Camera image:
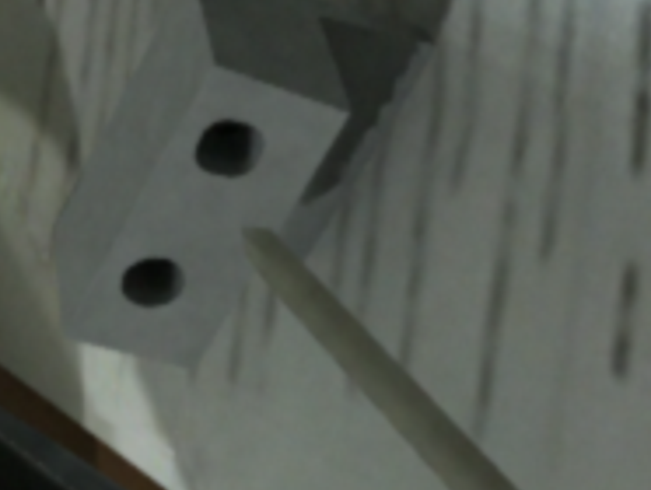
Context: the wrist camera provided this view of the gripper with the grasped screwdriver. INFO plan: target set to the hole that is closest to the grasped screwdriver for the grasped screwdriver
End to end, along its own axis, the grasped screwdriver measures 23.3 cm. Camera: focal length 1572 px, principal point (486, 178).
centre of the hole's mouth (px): (230, 149)
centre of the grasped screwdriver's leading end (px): (244, 229)
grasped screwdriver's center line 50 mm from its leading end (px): (402, 401)
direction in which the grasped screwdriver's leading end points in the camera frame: [-0.50, -0.39, 0.77]
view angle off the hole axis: 35°
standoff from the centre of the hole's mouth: 29 mm
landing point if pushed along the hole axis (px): (219, 121)
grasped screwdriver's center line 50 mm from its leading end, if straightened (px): (302, 476)
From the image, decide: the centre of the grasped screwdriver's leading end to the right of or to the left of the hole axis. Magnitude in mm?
left, 1 mm
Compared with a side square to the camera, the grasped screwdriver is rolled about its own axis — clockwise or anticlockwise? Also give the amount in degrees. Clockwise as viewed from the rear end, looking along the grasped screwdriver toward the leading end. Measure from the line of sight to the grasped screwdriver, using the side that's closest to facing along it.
Hard to tell from this view: probably between 63° clockwise and 31° clockwise. I'd look again from closer, or from another side.
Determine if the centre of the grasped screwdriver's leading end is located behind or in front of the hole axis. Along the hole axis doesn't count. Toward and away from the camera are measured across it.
in front
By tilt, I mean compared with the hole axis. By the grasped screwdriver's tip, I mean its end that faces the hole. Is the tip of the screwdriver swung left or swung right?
It's swung left.
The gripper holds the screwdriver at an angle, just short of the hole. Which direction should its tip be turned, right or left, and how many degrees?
Right, 16 degrees
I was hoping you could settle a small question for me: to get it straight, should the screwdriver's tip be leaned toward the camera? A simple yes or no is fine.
Yes
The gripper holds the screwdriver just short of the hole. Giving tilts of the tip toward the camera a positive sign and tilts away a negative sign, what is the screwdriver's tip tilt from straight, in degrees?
-7°
